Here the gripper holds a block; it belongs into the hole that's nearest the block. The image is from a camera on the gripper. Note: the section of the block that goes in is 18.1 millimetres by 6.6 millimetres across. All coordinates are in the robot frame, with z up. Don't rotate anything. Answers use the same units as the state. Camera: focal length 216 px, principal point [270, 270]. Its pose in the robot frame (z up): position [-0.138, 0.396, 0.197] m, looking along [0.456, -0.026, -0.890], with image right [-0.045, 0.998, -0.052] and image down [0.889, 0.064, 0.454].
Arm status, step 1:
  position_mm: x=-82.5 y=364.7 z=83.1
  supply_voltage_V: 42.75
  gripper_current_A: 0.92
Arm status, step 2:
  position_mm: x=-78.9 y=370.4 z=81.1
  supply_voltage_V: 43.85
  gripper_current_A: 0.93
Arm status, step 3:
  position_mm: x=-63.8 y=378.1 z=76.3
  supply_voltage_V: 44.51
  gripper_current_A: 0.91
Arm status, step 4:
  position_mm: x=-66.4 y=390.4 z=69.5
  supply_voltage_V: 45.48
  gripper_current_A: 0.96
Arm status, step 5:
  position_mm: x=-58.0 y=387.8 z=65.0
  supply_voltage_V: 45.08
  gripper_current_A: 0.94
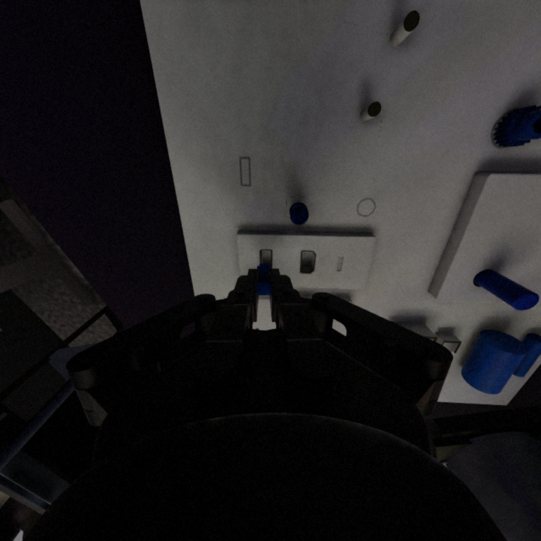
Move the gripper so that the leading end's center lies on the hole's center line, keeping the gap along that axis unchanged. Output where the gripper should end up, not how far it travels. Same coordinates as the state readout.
x=-58.1 y=387.7 z=65.0
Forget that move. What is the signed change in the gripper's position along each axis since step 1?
x=24.5 y=23.1 z=-18.1
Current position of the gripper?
x=-58.0 y=387.8 z=65.0
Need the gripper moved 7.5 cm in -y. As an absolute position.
x=-58.0 y=312.8 z=65.0
